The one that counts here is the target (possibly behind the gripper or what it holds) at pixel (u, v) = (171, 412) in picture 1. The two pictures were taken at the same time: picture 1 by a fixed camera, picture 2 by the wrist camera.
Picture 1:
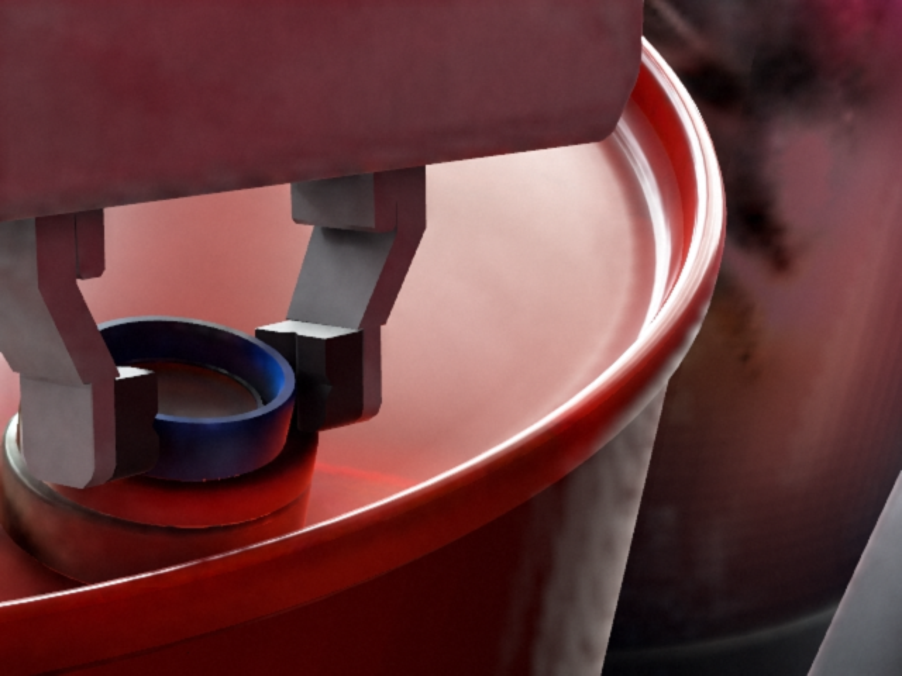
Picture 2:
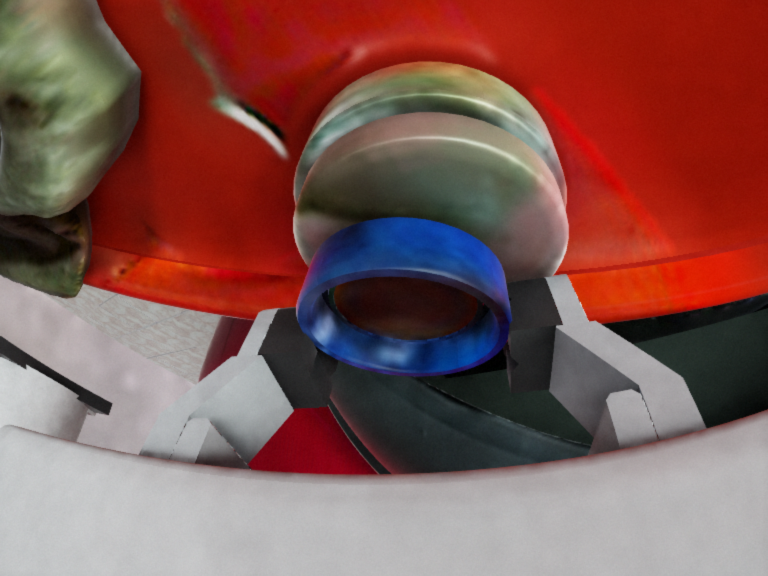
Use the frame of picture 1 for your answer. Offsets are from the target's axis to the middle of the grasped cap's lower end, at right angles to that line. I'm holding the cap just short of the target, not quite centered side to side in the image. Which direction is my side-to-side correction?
Leftward.

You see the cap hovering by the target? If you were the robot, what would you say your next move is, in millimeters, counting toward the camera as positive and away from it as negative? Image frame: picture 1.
-8.6 mm
